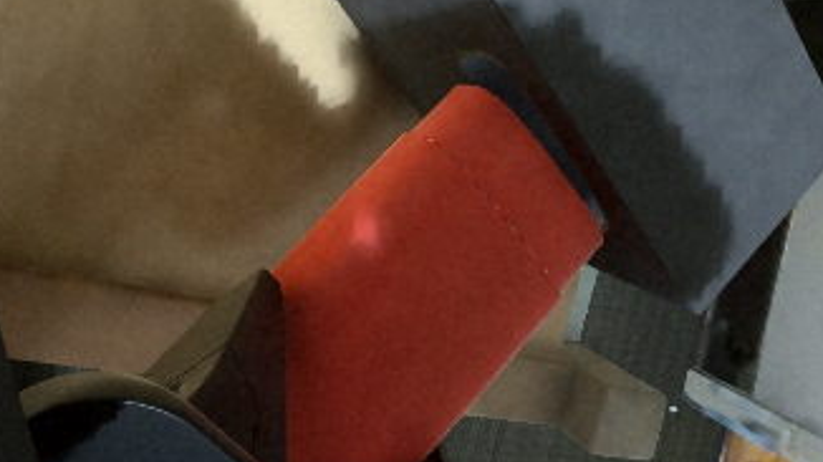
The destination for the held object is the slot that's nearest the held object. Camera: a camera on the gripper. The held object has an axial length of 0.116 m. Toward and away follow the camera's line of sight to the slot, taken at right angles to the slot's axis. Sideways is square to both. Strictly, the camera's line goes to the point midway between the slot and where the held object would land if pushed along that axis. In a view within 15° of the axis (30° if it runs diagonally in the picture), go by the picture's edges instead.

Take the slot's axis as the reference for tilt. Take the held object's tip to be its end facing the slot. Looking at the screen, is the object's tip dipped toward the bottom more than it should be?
No
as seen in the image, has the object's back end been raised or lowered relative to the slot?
it's been lowered.
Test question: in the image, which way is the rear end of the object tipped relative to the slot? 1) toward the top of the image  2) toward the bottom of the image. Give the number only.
2
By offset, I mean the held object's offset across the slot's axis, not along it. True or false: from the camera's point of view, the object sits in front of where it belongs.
True
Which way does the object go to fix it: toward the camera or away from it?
Away from the camera, 6.1 mm.
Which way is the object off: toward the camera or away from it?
Toward the camera, 6.1 mm.
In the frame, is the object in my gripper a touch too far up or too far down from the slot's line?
down
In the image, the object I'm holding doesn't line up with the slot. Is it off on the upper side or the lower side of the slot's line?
lower
